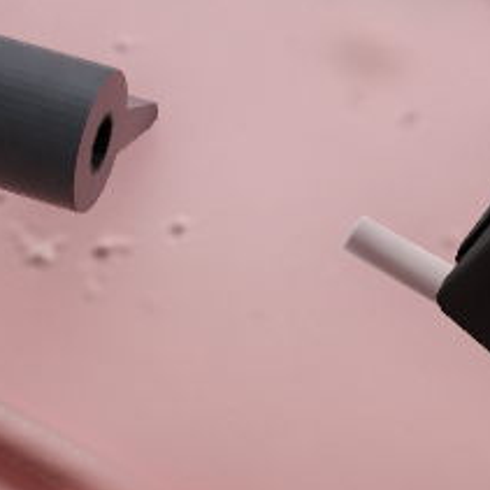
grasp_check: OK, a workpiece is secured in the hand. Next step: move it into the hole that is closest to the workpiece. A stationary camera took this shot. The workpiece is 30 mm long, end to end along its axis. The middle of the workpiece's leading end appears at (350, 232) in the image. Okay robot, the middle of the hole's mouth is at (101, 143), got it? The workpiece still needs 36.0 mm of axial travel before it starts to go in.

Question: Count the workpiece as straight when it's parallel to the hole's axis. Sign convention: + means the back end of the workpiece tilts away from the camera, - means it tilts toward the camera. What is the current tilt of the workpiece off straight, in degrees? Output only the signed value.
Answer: +6
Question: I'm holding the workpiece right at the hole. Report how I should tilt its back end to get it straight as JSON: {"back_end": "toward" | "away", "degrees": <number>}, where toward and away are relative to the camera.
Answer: {"back_end": "toward", "degrees": 6}
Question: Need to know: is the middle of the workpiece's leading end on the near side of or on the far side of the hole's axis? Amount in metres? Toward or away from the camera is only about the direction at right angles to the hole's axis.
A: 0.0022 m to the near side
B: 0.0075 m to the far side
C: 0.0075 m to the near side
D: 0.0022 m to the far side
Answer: C
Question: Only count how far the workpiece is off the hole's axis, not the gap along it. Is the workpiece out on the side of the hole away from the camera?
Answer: No
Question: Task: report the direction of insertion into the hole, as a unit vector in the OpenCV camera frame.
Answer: [-0.94, -0.31, 0.14]
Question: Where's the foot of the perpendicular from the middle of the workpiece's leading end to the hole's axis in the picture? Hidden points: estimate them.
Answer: (355, 218)
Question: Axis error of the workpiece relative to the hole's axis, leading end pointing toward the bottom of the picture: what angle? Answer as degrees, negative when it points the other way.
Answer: -13
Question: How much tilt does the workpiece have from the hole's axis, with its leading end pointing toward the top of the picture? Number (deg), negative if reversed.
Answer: 13
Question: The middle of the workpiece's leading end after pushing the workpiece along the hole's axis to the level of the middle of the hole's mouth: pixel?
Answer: (83, 151)
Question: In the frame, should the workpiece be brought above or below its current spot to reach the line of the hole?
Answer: Above
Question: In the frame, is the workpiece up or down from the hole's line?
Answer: It's down from the line in the frame.
